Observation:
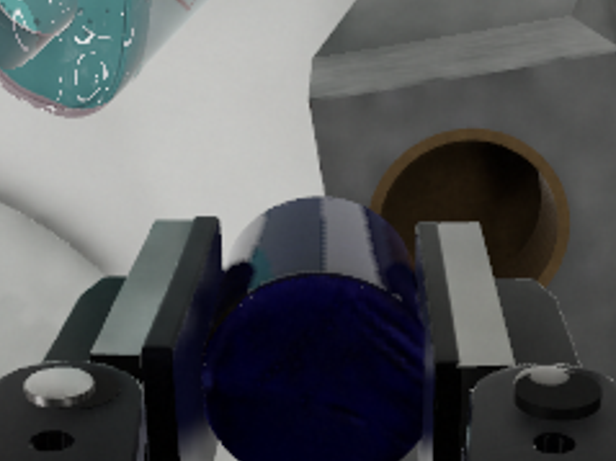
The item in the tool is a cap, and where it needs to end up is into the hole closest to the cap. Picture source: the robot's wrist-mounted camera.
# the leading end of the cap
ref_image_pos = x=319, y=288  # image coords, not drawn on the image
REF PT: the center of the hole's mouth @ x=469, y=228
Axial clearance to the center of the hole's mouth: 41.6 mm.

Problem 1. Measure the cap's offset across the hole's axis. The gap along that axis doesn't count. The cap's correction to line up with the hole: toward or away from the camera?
Away

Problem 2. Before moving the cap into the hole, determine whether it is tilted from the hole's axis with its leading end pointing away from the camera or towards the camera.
Towards

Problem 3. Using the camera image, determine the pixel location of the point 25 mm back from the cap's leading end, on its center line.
x=319, y=379

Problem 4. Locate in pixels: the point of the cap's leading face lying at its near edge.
x=300, y=196

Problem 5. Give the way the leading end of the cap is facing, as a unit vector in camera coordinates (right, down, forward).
[0.01, -0.18, 0.98]

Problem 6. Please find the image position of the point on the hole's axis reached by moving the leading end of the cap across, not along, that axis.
x=505, y=325

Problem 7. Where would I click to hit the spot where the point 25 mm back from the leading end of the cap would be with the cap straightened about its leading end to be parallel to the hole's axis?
x=317, y=369

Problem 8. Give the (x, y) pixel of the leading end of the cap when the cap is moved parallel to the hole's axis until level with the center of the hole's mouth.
x=321, y=197
